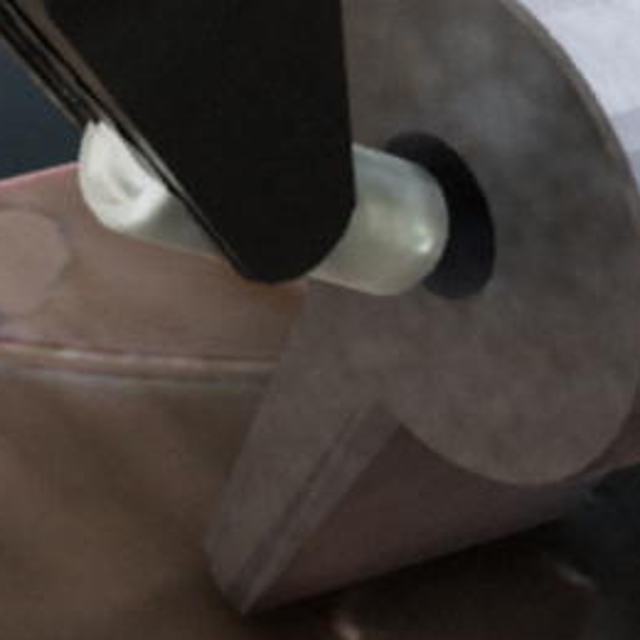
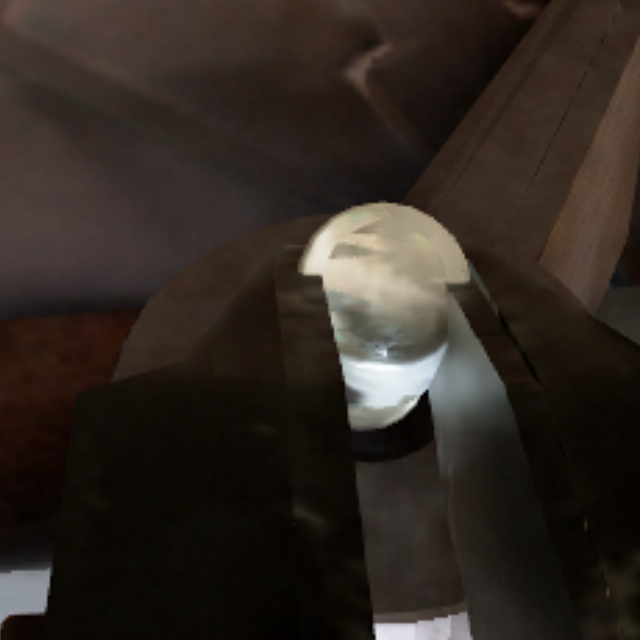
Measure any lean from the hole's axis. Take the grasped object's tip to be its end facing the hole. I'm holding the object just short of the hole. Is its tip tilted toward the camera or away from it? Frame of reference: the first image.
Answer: Away from the camera.
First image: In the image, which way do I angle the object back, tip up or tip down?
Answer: Tip up
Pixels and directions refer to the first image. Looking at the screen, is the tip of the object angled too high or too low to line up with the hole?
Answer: Too low
